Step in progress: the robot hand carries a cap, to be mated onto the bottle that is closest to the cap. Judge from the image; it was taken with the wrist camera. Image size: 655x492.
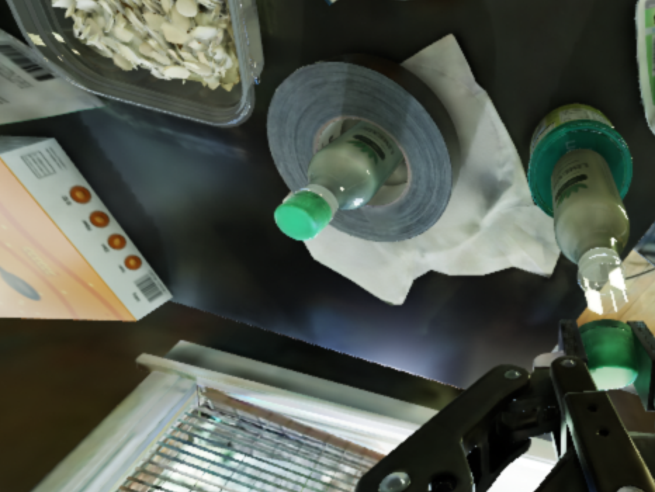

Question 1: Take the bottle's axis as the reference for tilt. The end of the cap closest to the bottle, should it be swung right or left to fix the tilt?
It should be swung left.

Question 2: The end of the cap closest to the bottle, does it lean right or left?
It leans right.

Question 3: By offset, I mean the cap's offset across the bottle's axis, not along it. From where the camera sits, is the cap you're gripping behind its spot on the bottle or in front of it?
In front

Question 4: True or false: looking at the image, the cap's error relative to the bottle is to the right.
False

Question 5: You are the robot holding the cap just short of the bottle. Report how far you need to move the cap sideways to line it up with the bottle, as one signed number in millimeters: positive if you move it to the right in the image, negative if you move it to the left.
+5.1 mm

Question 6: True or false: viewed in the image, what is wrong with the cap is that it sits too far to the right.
False

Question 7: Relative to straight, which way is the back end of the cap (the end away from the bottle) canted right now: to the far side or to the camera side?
Far side
